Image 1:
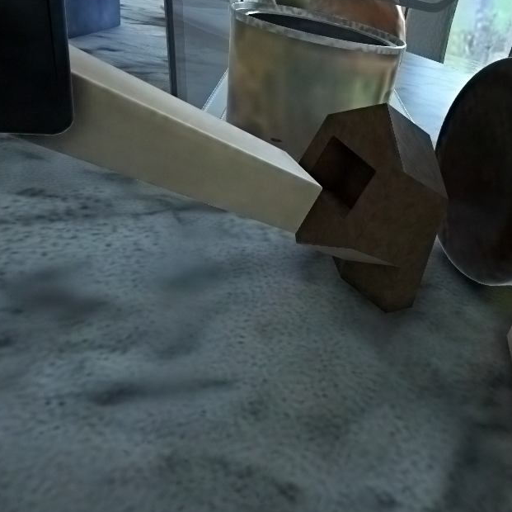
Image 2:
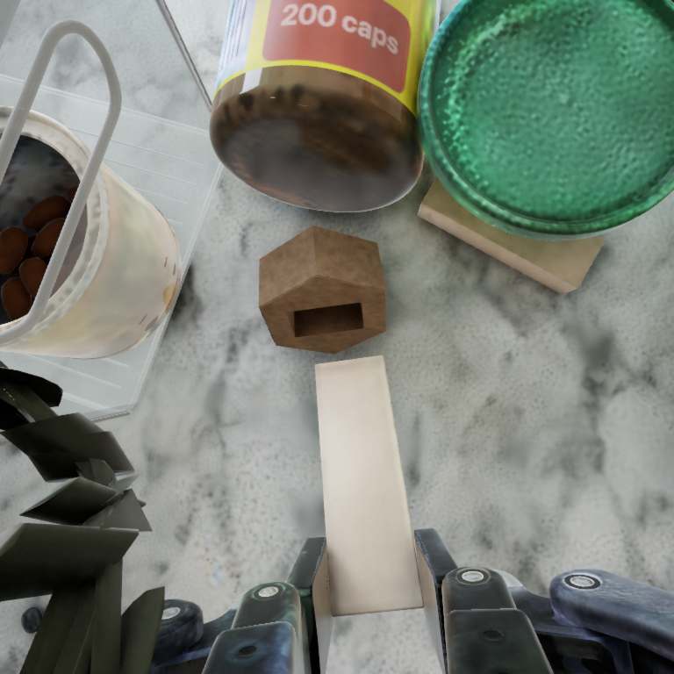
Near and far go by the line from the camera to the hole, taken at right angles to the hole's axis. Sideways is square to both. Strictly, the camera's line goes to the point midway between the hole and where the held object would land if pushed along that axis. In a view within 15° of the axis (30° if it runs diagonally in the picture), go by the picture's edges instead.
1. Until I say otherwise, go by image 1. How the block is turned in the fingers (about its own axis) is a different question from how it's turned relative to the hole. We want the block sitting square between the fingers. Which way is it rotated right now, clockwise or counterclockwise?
Right now it's rotated counterclockwise, by 2°.

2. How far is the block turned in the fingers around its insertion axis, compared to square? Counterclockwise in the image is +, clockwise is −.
2°

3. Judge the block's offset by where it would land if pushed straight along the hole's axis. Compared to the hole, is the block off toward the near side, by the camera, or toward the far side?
Toward the near side, 4.4 mm.

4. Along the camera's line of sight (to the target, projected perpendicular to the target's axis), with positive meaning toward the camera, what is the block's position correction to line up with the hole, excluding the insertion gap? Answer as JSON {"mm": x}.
{"mm": -4.4}

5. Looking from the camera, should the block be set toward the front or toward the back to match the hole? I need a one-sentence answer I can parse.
It should be set toward the back.

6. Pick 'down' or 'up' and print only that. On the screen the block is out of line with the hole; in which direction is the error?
down

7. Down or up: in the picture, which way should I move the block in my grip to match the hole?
up
